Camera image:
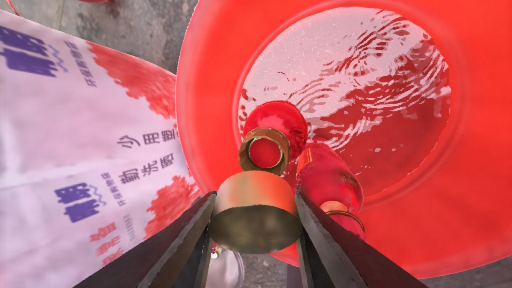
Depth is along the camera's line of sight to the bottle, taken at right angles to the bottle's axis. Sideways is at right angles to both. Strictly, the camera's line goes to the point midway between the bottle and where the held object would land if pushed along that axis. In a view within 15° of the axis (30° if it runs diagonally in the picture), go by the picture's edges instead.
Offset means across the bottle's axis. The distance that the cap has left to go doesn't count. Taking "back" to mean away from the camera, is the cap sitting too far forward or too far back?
too far back
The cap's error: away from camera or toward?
Away from the camera.
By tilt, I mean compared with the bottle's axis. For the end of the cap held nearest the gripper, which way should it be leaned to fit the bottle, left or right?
left
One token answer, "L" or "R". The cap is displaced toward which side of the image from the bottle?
R
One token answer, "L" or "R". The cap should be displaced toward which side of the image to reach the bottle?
L
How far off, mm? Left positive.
-6.8 mm
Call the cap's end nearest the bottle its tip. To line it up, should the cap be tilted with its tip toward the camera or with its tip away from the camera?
Tilt it 8.6° with its tip away from the camera.
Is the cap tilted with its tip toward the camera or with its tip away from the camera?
It's tilted 8.6° with its tip toward the camera.
